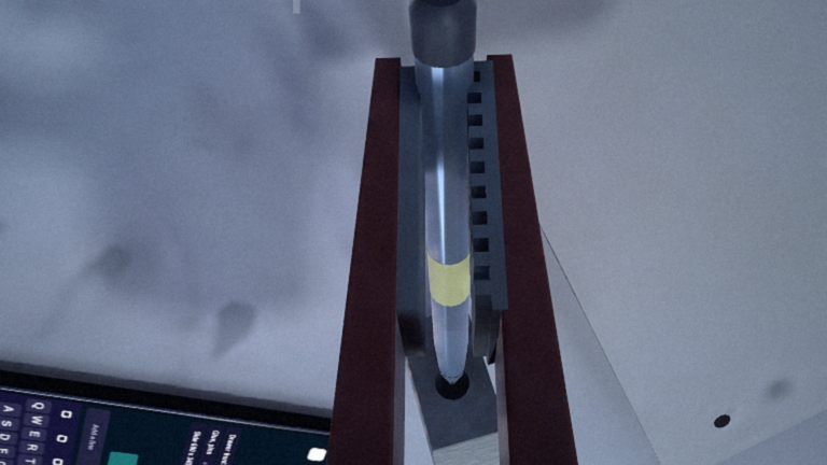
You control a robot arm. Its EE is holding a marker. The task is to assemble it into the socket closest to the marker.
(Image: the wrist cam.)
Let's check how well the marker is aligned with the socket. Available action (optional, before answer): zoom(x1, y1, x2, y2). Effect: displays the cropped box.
zoom(400, 320, 510, 430)
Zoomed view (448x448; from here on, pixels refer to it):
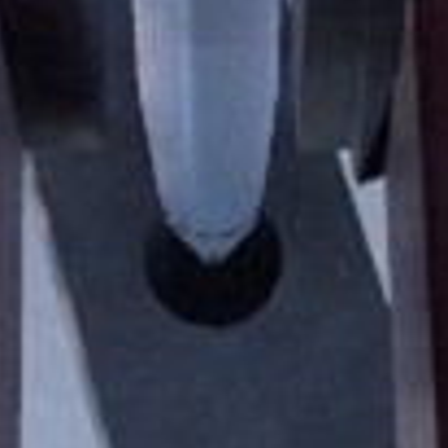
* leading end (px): [212, 248]
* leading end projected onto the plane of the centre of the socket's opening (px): [213, 259]
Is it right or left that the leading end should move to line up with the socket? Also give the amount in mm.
0.1 mm left
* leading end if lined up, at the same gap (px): [211, 247]
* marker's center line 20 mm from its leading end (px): [209, 123]
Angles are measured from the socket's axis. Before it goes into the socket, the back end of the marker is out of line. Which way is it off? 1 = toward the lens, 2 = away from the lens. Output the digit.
2
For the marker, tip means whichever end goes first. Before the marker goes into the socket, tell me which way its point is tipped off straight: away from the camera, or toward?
Toward
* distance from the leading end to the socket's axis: 0.1 mm
